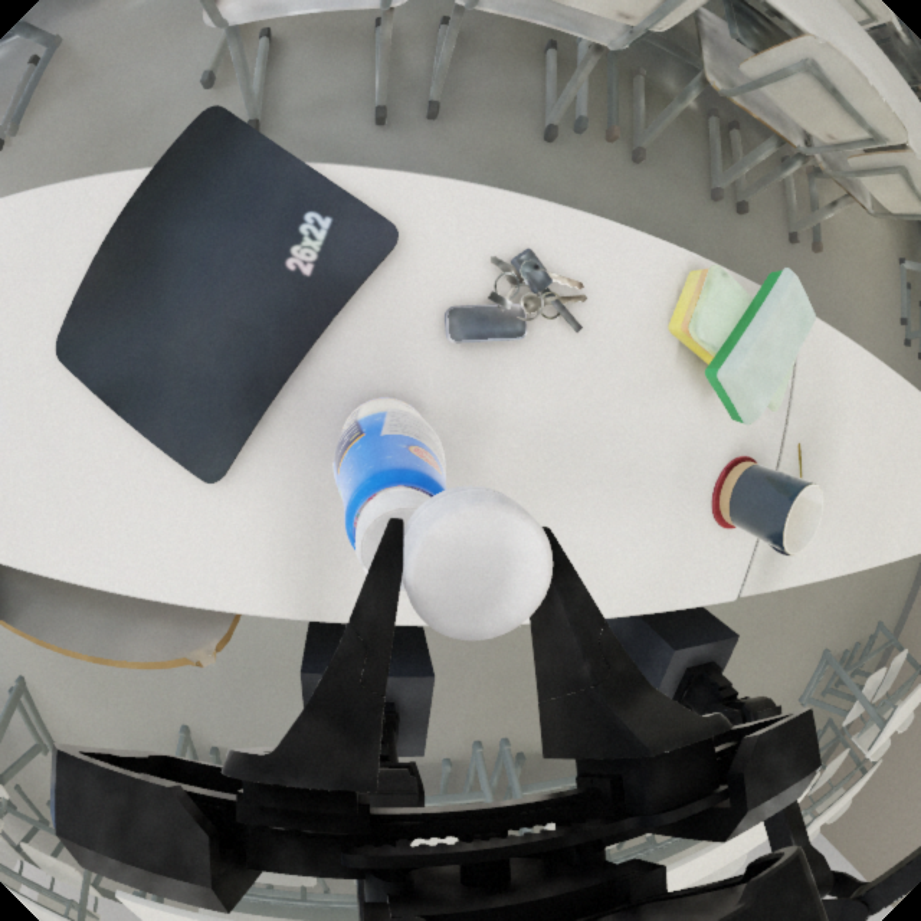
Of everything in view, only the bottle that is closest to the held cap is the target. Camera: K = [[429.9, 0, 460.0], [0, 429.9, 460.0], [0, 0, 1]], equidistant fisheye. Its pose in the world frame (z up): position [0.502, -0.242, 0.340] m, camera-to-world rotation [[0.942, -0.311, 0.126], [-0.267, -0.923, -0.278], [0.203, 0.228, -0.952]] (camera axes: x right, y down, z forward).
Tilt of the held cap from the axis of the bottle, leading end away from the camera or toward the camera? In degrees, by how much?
Away, 6 degrees
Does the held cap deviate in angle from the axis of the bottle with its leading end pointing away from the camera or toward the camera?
Away
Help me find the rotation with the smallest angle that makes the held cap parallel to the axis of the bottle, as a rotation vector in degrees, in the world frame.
[6, -2, 0]
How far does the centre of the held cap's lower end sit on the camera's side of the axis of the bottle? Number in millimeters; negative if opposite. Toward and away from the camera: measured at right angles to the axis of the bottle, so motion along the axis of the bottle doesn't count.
2.5
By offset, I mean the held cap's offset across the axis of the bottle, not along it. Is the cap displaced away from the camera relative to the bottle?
No
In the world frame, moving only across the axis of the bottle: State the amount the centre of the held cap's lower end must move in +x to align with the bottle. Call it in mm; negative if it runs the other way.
-18.3
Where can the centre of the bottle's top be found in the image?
(405, 550)
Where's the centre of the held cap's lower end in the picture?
(466, 551)
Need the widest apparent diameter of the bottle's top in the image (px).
95 px
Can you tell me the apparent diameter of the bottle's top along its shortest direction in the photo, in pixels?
85 px
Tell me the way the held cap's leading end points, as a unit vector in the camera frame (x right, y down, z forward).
[-0.20, -0.12, 0.97]
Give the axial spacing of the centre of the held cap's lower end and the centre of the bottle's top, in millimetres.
20.0 mm
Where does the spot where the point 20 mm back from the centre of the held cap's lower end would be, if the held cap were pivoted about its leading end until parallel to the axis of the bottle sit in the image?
(483, 584)
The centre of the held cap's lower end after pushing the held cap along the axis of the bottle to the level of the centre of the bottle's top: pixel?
(454, 526)
